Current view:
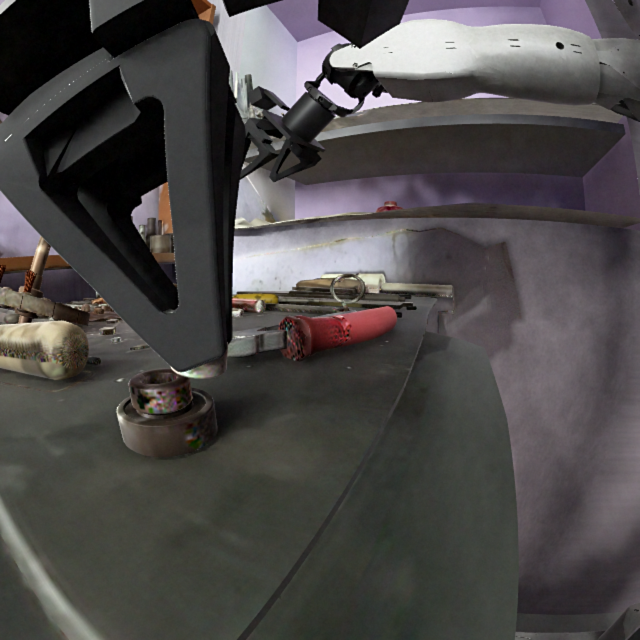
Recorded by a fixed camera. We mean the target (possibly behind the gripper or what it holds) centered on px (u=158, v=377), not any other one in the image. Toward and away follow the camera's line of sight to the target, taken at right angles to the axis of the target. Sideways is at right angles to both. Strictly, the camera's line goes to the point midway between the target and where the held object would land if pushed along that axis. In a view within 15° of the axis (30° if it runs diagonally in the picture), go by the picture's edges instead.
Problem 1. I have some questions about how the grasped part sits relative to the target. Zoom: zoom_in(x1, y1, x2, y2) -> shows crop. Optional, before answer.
zoom_in(100, 270, 350, 520)
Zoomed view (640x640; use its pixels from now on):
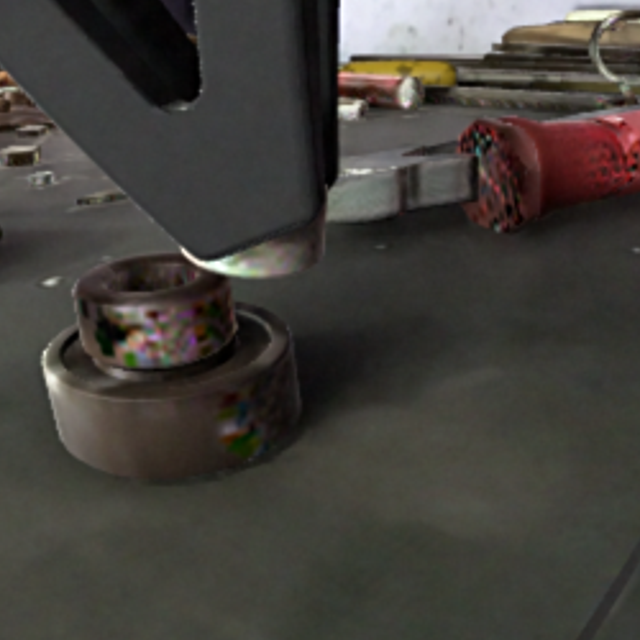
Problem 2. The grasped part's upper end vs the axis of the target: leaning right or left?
right
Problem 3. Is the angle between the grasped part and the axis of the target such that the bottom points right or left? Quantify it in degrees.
7° left
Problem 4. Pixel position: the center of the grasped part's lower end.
(252, 255)
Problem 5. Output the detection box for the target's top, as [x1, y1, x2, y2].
[71, 250, 230, 302]
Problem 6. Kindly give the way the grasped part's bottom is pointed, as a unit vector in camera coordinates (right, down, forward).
[-0.14, 0.98, 0.15]
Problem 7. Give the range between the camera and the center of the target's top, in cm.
10.0 cm
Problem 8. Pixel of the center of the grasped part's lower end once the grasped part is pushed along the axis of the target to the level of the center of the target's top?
(254, 276)
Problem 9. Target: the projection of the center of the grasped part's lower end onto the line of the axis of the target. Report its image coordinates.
(148, 253)
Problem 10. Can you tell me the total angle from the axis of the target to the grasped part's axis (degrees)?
8
